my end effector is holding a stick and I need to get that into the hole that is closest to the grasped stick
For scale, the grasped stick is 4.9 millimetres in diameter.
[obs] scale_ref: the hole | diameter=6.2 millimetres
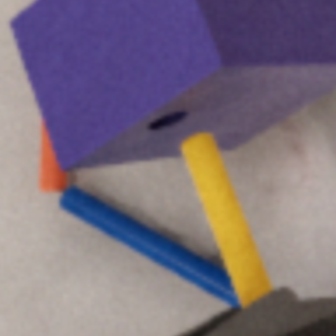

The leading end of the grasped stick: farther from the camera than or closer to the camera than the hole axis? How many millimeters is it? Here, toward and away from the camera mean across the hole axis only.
Closer, 1.9 mm
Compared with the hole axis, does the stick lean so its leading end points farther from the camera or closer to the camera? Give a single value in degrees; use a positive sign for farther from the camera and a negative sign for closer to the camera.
4
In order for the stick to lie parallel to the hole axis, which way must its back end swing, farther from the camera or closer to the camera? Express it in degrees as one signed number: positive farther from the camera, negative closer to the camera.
4
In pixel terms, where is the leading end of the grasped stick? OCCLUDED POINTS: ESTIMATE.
x=195, y=139
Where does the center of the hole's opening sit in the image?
x=167, y=120
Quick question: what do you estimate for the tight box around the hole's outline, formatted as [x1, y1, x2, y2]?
[148, 111, 187, 129]
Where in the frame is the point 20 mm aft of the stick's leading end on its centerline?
x=246, y=269
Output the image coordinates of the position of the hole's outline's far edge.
x=169, y=125
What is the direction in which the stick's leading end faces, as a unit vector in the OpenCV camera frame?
[-0.38, -0.86, 0.33]
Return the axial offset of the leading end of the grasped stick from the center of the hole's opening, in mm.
4.5 mm
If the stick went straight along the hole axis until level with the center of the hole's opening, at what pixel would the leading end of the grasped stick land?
x=184, y=110
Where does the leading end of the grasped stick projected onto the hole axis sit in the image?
x=178, y=148
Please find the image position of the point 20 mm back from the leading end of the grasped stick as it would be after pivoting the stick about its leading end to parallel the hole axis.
x=247, y=270
